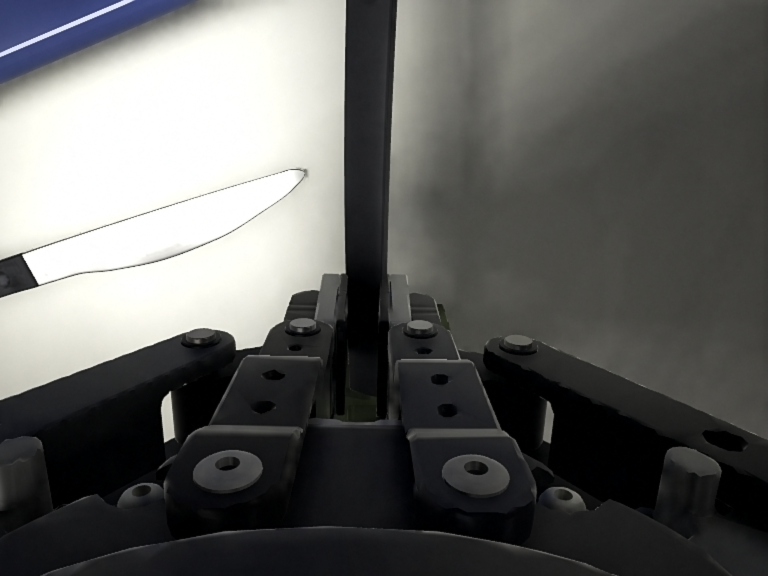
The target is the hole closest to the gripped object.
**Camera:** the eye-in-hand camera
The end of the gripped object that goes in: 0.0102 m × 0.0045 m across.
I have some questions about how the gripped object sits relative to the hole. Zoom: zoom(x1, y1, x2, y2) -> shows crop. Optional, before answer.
zoom(300, 280, 490, 470)
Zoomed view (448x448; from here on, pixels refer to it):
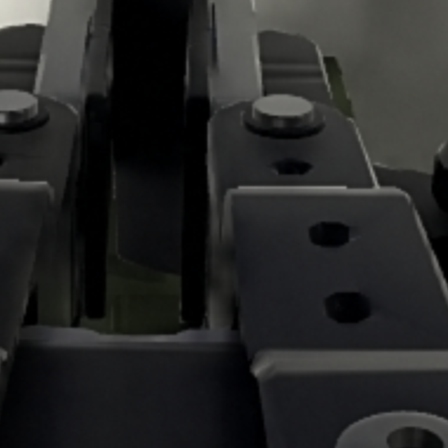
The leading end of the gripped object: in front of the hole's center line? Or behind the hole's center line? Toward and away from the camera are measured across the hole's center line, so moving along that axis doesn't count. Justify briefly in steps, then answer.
Leading end at [158, 269], hole at [176, 315]
Gap along the axis ≈ 1.6 mm
Pushed straight in, it lands at [157, 281]
Its miss has a component of 33.4 px away from the viewer
Scale that way ≈ 4.62 px/mm
Offset = 33.4 / 4.62 = 7.2 mm
Answer: behind
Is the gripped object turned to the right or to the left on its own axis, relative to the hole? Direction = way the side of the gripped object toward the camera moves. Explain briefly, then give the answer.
Across its leading end, its midline runs from [120, 258] to [196, 279]
Matched to the hole, that would run from [115, 268] to [200, 269]
So it's rolled about 27° to the left
Answer: left
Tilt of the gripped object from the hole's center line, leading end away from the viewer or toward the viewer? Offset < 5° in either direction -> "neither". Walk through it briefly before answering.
Leading end at [158, 269]
30 mm back along its center line: [162, 29]
If it were straight, that would be at [163, 28]
The difference has a component of 1.0 px toward the viewer
At about 3.3 px/mm, that's 1.0 / 3.3 = 0.3 mm
Its tail end leans asin(0.3 / 30) = 1° that way, so its leading end points away from the viewer
Answer: neither
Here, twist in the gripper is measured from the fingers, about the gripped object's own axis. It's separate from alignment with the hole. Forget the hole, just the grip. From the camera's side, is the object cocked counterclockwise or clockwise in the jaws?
clockwise
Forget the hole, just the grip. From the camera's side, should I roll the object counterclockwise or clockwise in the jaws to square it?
counterclockwise
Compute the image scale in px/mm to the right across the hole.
8.9
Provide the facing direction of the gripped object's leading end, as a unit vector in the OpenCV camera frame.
[-0.03, 0.93, 0.36]
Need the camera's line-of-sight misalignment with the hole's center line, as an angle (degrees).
58°
